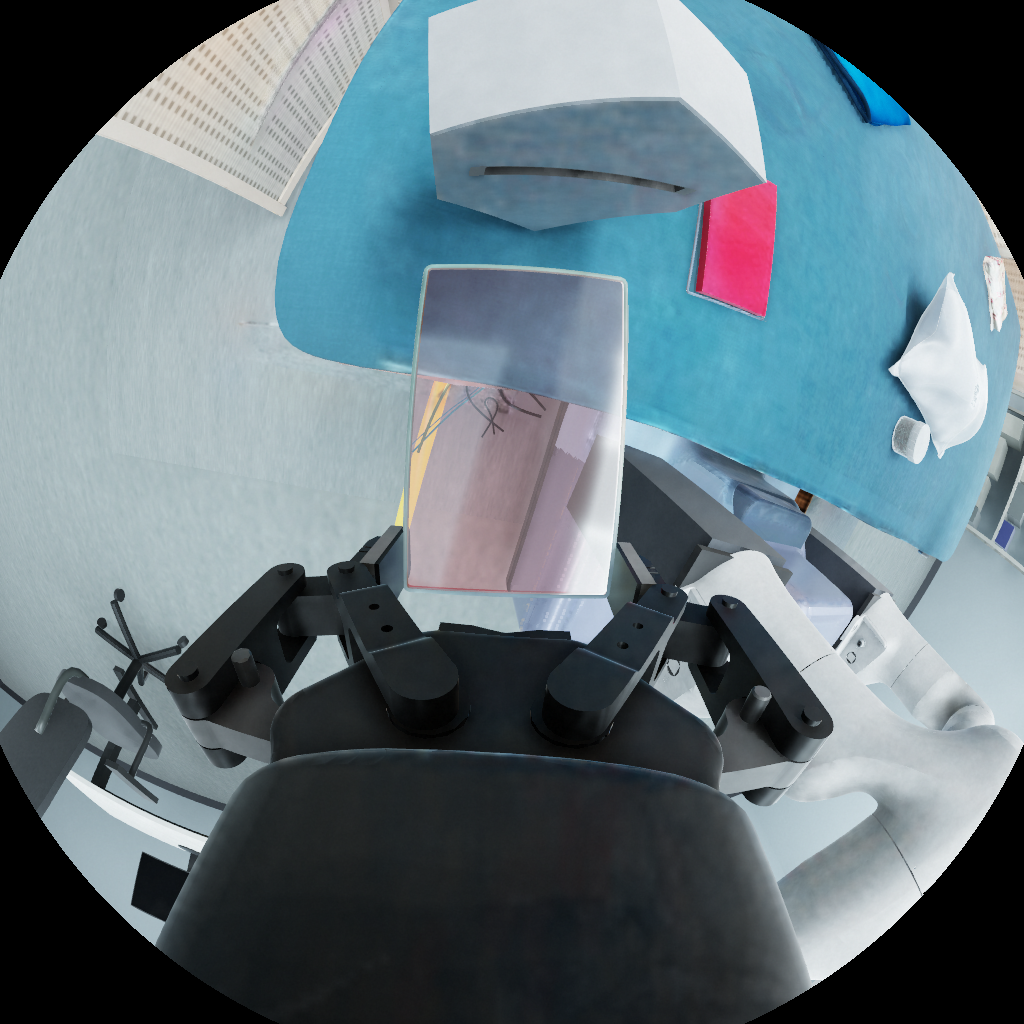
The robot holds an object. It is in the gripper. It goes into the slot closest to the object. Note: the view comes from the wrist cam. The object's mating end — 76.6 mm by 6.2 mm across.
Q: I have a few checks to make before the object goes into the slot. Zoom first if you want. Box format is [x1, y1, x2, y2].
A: [210, 110, 780, 680]
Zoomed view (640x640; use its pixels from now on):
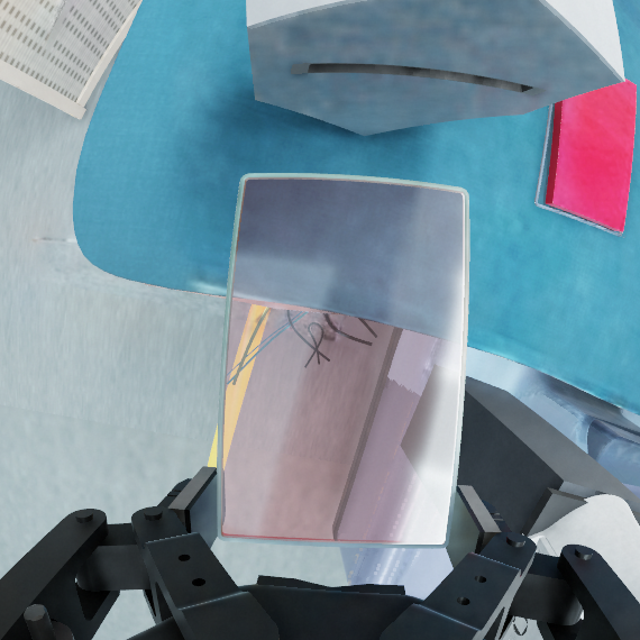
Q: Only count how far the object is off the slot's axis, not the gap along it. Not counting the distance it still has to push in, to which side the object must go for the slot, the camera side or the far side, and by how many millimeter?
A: To the far side, 3.4 mm.
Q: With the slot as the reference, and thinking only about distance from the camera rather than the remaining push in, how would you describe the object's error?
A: Closer to the camera than the target
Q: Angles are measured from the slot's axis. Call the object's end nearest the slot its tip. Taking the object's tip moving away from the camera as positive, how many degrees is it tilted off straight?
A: 17.6°
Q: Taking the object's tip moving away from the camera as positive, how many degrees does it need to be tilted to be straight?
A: -17.6°
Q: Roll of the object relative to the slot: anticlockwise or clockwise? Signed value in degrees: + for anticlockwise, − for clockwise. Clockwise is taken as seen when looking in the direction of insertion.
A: 8.7
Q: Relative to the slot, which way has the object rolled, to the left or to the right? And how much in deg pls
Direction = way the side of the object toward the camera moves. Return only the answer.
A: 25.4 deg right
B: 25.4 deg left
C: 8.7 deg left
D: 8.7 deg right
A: C
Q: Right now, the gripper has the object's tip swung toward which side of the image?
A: Right
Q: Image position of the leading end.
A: (354, 176)
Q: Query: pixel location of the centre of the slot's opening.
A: (427, 73)
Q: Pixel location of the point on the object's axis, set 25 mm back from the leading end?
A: (350, 245)
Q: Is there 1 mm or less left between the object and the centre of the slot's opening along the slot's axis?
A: no
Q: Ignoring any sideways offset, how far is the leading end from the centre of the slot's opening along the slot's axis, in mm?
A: 39.1 mm
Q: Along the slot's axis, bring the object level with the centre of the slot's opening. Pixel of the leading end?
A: (347, 72)
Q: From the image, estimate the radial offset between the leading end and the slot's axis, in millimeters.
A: 26.4
